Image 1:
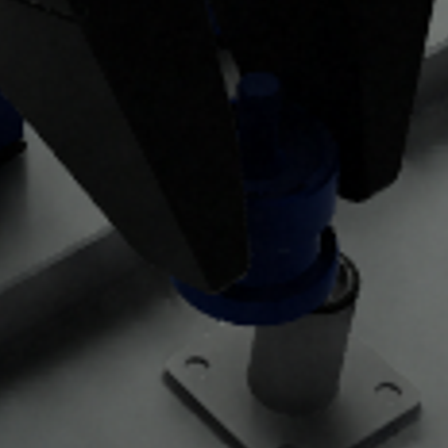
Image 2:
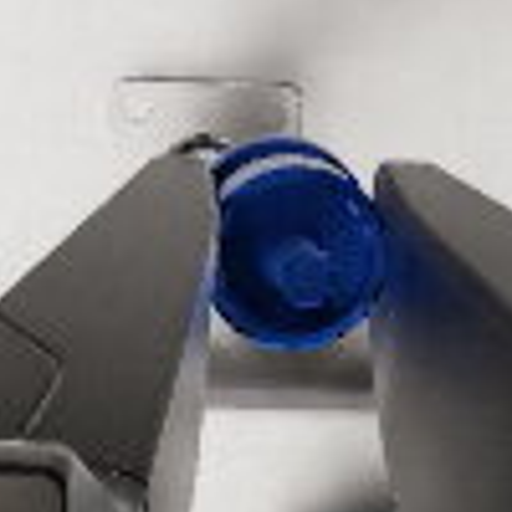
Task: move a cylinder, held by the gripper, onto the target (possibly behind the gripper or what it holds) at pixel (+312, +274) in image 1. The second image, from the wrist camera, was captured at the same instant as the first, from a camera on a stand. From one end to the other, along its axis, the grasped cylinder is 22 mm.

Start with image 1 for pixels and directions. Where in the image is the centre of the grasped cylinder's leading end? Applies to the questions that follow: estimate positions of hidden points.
(252, 268)

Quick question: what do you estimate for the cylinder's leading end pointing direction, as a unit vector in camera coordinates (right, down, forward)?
[0.11, 0.75, 0.65]

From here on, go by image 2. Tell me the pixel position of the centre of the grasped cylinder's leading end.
(275, 223)

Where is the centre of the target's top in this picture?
(206, 191)

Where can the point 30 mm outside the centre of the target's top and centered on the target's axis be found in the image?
(215, 231)

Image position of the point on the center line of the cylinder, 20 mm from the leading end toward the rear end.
(305, 275)

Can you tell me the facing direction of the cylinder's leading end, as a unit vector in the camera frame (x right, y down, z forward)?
[-0.02, 0.01, 1.00]

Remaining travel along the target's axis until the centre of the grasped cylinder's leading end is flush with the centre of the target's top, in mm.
2.6 mm

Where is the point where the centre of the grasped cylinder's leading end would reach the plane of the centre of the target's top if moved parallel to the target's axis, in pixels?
(273, 220)

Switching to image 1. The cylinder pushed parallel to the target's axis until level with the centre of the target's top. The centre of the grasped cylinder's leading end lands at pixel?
(248, 287)

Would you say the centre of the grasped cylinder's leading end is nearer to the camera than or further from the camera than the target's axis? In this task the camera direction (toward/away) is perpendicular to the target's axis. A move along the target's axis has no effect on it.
nearer

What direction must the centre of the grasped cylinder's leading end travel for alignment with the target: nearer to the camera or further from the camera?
further

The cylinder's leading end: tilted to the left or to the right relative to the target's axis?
right

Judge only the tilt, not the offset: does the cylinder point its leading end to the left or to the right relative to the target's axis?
right

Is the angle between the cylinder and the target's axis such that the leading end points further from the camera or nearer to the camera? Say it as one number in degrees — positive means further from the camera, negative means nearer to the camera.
-1

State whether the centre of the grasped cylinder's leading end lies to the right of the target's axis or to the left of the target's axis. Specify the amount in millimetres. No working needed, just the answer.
left, 5.2 mm

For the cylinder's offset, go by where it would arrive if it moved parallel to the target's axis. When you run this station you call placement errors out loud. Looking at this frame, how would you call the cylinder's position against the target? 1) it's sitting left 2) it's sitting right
1

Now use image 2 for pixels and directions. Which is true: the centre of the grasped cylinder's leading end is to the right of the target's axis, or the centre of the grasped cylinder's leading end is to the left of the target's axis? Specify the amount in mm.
right, 5.5 mm

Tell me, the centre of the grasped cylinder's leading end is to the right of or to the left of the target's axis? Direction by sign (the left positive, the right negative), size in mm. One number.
-5.5
